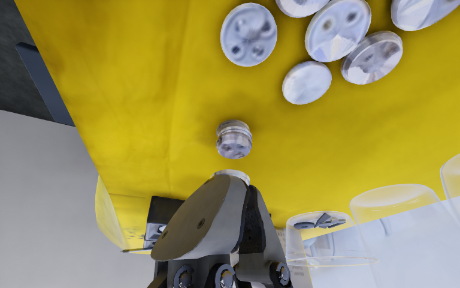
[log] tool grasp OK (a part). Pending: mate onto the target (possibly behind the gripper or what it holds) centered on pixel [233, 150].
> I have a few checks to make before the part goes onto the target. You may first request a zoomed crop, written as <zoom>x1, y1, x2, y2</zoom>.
<zoom>180, 110, 280, 210</zoom>
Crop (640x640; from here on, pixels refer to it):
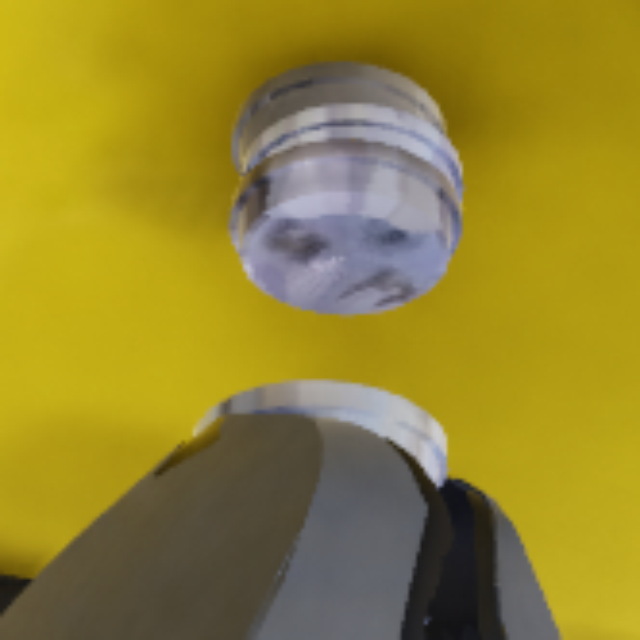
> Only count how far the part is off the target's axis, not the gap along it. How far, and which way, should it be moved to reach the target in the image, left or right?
2 mm right
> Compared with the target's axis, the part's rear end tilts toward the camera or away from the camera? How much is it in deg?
Toward, 1°
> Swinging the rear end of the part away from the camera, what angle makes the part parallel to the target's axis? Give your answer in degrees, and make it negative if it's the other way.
1
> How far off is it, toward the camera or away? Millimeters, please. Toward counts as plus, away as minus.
-5 mm
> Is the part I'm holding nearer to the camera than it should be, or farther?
It's farther than it should be.
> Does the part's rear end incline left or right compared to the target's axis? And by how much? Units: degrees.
Left, 1°
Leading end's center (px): [319, 442]
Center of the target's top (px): [344, 257]
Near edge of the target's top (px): [346, 189]
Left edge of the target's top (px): [238, 256]
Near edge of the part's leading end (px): [319, 376]
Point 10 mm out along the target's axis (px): [344, 334]
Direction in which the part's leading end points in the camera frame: [0.03, -0.78, 0.63]
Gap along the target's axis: 20 mm
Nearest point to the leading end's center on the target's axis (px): [344, 419]
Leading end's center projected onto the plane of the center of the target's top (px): [322, 283]
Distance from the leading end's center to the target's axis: 6 mm
